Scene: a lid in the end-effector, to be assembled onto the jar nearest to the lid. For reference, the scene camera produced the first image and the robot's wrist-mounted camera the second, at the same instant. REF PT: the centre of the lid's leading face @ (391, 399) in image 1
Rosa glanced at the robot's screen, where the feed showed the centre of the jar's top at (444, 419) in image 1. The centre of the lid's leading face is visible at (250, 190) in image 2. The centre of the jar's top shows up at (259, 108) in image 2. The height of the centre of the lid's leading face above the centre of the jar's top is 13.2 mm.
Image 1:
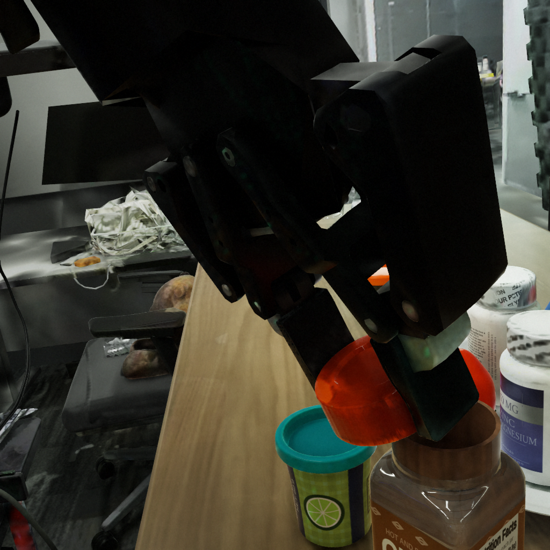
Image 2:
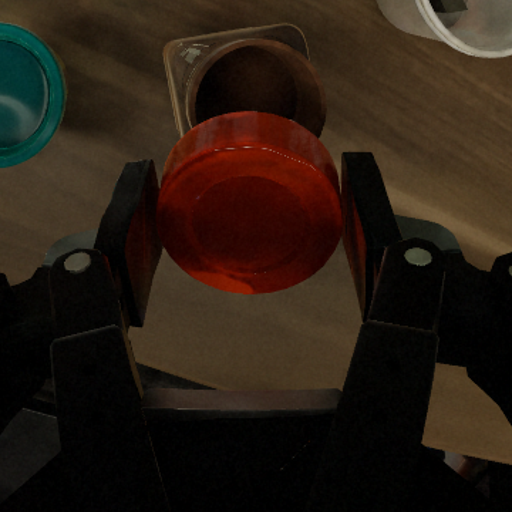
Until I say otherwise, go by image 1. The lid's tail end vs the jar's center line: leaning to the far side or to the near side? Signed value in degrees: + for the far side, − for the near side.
-5

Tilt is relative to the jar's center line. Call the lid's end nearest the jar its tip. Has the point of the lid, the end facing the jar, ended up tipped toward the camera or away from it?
Away from it

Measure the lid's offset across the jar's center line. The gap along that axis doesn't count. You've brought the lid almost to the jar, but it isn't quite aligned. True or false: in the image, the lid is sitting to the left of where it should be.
True

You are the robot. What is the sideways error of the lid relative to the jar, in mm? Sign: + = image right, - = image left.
-17 mm

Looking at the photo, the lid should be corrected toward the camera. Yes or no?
No

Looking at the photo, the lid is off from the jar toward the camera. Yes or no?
Yes
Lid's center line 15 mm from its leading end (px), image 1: (372, 363)
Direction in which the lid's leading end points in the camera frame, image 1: [0.46, 0.84, 0.29]
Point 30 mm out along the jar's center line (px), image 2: (283, 124)
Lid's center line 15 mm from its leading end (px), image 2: (249, 226)
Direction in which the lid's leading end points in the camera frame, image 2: [0.01, -0.54, 0.84]
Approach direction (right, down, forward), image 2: [-0.17, -0.25, 0.95]
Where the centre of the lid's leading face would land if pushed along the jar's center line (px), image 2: (242, 178)
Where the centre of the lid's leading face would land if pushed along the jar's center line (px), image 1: (393, 433)

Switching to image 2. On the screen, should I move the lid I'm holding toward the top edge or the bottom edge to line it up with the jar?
top

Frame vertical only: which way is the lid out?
Toward the bottom
